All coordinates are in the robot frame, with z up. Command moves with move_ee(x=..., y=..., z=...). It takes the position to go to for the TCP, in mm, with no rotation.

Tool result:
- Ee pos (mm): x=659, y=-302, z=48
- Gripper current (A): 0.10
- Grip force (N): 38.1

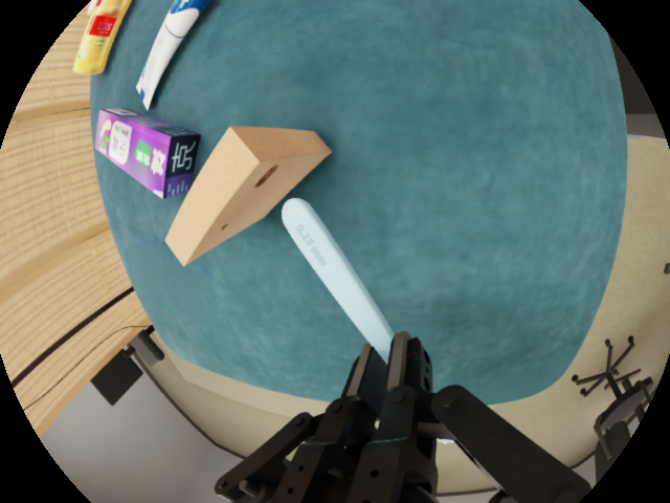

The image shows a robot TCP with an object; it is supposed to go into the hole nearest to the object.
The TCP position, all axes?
x=659, y=-302, z=48

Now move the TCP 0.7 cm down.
move_ee(x=659, y=-302, z=41)

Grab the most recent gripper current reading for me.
0.10 A
